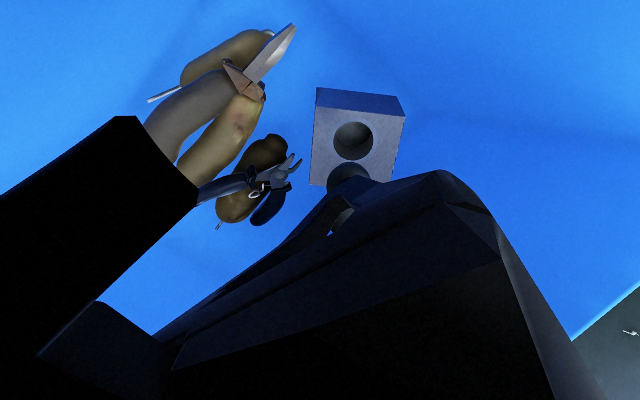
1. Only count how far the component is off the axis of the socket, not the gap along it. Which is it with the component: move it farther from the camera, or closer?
Move it closer to the camera, 3 mm.
